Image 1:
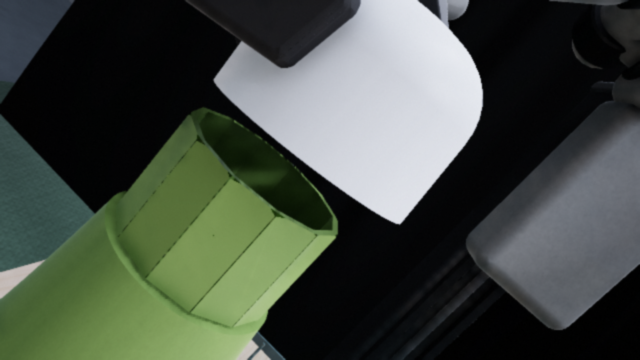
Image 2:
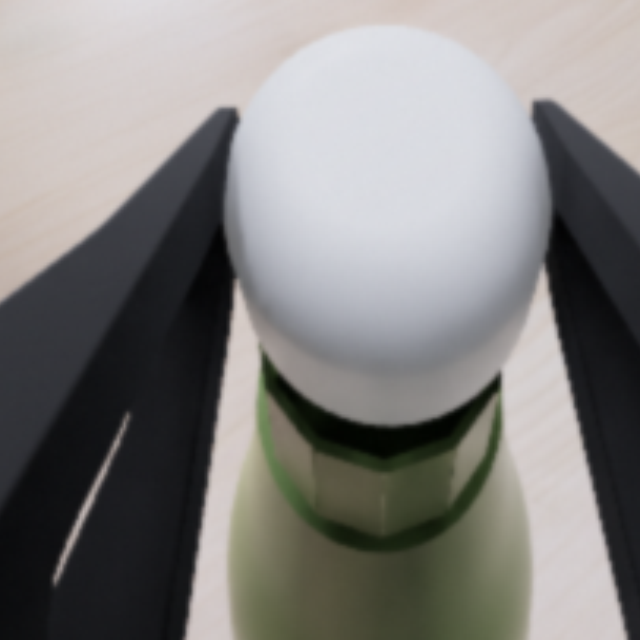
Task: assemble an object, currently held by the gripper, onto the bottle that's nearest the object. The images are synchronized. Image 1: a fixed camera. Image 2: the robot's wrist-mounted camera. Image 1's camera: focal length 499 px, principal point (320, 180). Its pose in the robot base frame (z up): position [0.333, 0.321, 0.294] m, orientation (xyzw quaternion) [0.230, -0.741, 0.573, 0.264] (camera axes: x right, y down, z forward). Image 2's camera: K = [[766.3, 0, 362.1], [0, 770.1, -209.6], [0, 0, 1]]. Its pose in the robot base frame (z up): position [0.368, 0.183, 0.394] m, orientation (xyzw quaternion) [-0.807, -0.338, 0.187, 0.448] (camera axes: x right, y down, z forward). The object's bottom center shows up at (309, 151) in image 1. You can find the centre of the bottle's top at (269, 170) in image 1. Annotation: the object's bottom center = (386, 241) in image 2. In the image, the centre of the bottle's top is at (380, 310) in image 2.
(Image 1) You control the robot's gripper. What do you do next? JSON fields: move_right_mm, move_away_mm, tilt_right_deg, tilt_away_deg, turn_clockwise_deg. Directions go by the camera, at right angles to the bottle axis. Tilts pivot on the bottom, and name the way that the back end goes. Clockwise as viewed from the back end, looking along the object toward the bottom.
{"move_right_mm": -3.4, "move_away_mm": 4.2, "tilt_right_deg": 4, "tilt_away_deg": -5, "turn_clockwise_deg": 0}
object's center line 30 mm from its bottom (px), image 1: (408, 19)
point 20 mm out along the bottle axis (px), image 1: (335, 93)
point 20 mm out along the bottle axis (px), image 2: (382, 237)
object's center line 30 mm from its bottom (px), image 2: (388, 138)
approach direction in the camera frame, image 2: [0.00, 0.85, 0.53]
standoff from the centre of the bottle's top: 9 mm
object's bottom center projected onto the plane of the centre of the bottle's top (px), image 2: (385, 272)
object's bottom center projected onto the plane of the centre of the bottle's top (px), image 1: (279, 185)
